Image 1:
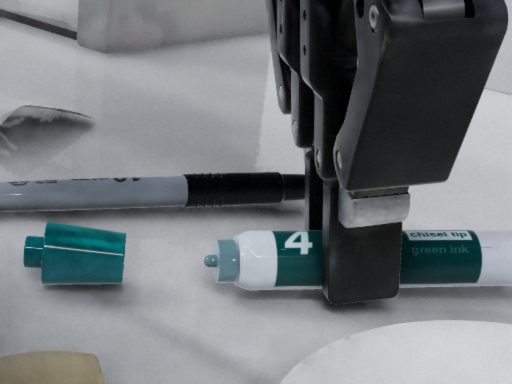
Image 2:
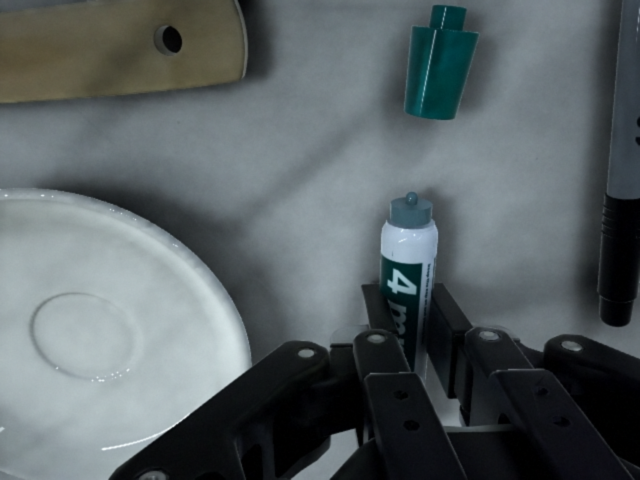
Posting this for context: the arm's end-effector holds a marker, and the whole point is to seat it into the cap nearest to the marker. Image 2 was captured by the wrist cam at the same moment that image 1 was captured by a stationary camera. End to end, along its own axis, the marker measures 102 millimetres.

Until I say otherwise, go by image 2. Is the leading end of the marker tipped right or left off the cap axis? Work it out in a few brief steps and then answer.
Leading end at (412, 191)
50 mm back along its center line: (403, 332)
If it were straight, that would be at (386, 328)
The difference has a component of 16.9 px right
At about 2.96 px/mm, that's 16.9 / 2.96 = 5.7 mm
Its rear end leans asin(5.7 / 50) = 7° that way, so its leading end points left
Final answer: Left

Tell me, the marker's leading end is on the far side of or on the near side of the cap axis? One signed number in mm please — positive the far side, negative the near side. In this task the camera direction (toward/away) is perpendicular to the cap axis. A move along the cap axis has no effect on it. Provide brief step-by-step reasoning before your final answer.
Image 2: leading end at (412, 191), cap at (429, 114)
Image 1: leading end at (203, 261), cap at (124, 258)
Let g be the gap along the axis, d the offset away from image 2's camera, and s the offset to the right in image 2
s ≈ -0.8 mm
In image 2 it looks 22.9 mm out along the axis: 0.99 g - 0.16 d = 22.9
In image 1 it looks -0.8 mm across the axis (down is positive): 0.78 d - 0.63 s = -0.8
Solving: g = 22.9 mm, d = -1.7 mm
Final answer: -1.7

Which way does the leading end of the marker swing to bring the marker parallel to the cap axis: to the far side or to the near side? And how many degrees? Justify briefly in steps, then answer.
Leading end at (412, 191)
50 mm back along its center line: (403, 332)
If it were straight, that would be at (386, 328)
The difference has a component of 1.0 px to the near side
At about 1.64 px/mm, that's 1.0 / 1.64 = 0.6 mm
Its rear end leans asin(0.6 / 50) = 1° that way, so its leading end points to the far side
Final answer: Near side, 1 degree
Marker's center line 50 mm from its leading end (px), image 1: (367, 259)
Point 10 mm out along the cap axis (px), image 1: (158, 260)
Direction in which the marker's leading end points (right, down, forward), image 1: [-0.98, 0.00, -0.21]
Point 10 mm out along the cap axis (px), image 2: (422, 148)
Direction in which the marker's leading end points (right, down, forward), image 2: [-0.01, -0.92, -0.39]
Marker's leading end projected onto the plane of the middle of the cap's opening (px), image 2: (426, 115)
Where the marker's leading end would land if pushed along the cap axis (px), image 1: (124, 255)

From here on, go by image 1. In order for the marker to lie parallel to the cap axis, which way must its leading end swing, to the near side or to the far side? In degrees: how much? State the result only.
Far side, 5 degrees

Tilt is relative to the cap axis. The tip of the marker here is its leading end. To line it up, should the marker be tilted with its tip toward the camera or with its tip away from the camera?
Tilt it 5° with its tip away from the camera.
